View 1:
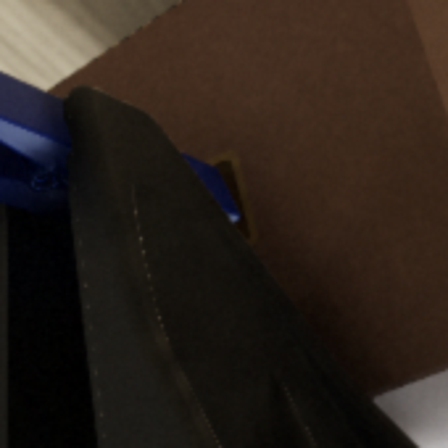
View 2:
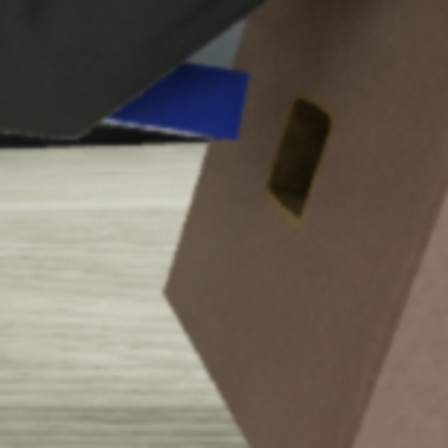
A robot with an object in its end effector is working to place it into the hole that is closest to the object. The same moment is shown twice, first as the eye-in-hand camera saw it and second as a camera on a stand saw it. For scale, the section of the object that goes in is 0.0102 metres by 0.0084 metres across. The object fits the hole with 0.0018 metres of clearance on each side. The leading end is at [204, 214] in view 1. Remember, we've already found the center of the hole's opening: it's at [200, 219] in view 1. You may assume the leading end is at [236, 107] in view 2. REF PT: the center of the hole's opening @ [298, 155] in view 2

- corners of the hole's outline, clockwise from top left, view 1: [153, 198], [230, 156], [252, 243], [172, 282]
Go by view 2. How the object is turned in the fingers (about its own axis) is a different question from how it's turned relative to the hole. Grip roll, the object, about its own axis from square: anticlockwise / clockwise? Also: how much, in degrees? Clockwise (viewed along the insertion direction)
anticlockwise, 18 degrees
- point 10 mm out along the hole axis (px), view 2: [215, 138]
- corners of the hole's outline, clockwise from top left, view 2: [298, 90], [333, 119], [298, 223], [266, 188]
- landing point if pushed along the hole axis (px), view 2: [292, 119]
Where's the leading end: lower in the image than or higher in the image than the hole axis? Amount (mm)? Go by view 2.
higher, 3.9 mm
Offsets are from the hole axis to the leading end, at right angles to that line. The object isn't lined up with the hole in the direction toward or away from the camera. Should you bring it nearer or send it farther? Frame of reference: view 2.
Nearer
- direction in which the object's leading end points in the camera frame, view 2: [0.99, 0.15, 0.01]
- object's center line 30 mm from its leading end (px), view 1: [32, 150]
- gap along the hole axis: 6.9 mm
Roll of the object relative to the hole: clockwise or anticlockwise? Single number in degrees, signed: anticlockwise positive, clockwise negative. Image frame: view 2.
15
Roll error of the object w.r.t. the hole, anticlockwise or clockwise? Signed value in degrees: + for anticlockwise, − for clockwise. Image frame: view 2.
15
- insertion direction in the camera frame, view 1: [0.70, 0.21, 0.68]
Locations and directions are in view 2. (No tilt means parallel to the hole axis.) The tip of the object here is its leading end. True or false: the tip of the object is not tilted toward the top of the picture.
False
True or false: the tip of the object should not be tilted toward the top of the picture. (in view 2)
True
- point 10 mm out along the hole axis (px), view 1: [148, 208]
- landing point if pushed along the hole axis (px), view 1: [240, 222]
